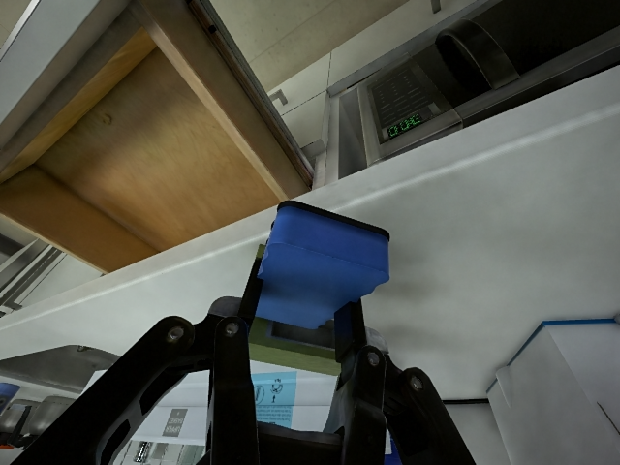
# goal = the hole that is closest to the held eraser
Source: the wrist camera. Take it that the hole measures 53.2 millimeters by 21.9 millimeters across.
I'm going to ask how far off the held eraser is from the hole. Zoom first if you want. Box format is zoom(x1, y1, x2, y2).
zoom(150, 70, 440, 360)
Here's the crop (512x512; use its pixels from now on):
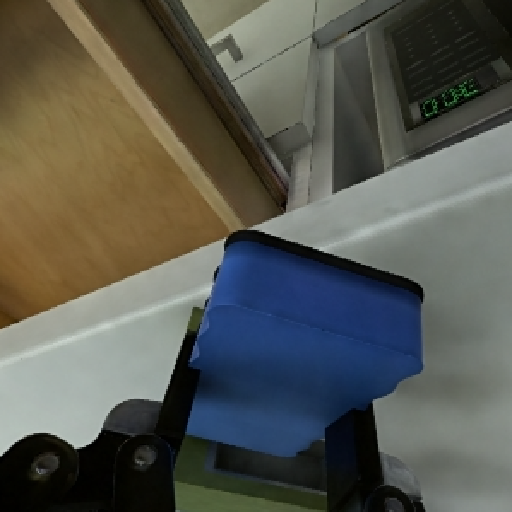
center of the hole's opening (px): (277, 455)
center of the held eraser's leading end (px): (236, 419)
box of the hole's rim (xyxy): [211, 418, 336, 493]
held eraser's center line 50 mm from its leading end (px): (267, 378)
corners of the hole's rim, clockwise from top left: (221, 418), (336, 443), (336, 493), (211, 468)
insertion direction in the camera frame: [-0.29, 0.65, 0.71]
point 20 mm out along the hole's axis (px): (292, 436)
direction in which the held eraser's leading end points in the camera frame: [-0.29, 0.52, 0.81]
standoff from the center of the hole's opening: 8 mm
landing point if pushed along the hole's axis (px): (232, 427)
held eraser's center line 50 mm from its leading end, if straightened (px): (269, 356)
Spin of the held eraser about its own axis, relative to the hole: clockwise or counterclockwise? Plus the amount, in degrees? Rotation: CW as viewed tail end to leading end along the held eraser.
clockwise, 1°
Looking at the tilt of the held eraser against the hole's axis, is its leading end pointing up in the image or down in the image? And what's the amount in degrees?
up, 9°
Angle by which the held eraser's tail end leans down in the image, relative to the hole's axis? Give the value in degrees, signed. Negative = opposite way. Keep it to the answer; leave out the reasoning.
9
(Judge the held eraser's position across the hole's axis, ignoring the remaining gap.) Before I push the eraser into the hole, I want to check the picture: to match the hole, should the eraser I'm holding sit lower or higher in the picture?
lower
